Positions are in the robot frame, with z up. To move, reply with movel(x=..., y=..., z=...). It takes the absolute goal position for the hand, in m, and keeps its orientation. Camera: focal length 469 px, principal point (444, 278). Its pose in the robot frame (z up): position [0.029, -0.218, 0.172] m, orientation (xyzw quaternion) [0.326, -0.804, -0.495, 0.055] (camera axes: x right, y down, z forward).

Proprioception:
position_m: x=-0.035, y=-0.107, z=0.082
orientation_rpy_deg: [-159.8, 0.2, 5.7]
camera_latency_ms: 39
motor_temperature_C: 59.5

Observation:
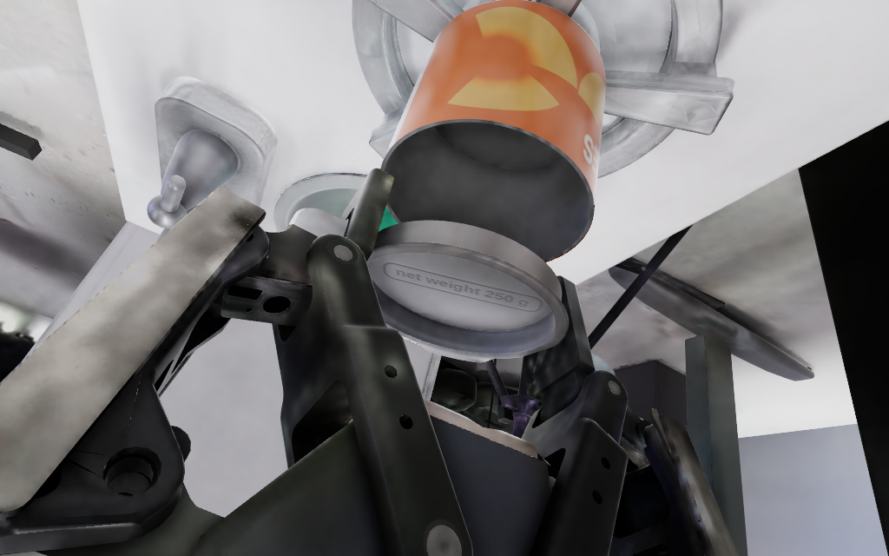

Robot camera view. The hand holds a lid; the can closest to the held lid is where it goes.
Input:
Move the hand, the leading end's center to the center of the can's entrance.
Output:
movel(x=-0.029, y=-0.118, z=0.061)
